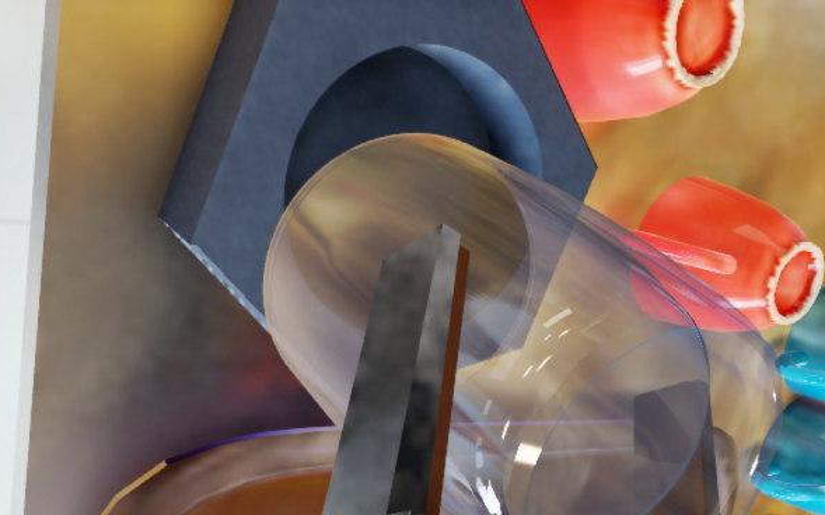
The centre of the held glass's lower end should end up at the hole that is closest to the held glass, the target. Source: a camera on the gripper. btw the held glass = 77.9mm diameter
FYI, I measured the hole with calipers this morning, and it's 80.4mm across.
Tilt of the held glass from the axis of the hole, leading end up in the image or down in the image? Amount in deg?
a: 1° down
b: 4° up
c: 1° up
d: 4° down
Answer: b
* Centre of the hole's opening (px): (427, 200)
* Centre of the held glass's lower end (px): (409, 280)
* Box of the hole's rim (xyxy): [283, 44, 542, 338]
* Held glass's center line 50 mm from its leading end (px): (497, 348)
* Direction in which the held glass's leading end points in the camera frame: [-0.48, -0.36, 0.80]
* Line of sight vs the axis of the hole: 31°
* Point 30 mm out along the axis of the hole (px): (487, 222)
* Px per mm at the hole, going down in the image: 3.6
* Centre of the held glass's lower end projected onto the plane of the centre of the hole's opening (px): (396, 272)
